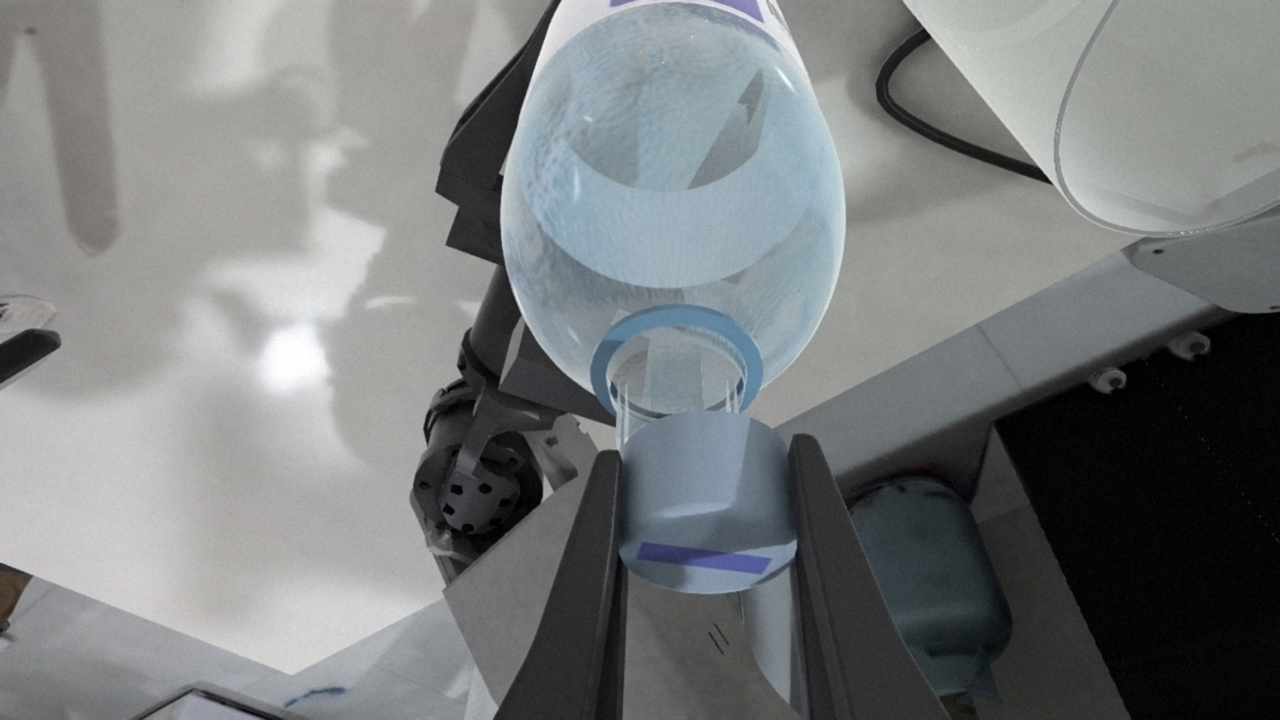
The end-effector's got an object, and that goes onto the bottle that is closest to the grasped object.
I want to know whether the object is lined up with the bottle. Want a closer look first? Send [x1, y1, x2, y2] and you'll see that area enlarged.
[520, 350, 820, 650]
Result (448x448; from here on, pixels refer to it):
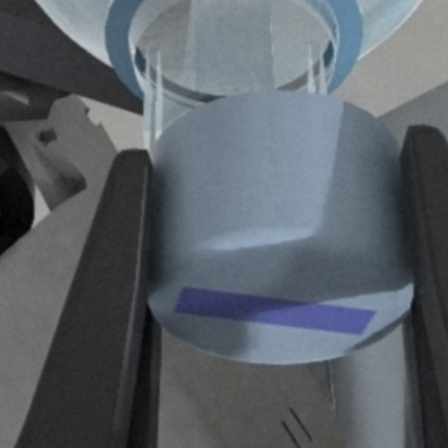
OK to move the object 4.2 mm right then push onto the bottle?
No. That move goes the wrong way. Swing the object's rear end 5 degrees closer to the camera, pivoting on its leading end. Shift the object 4.2 mm left. Then push it straight on.
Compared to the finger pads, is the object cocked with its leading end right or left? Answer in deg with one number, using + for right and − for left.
0
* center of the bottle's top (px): (237, 153)
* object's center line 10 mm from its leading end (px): (277, 246)
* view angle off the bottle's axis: 50 degrees
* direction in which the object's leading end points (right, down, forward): [0.03, -0.73, 0.68]
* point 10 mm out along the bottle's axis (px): (239, 224)
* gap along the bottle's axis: 2.0 mm
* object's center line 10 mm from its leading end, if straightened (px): (279, 241)
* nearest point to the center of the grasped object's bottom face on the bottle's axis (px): (237, 166)
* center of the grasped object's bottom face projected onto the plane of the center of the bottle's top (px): (273, 155)
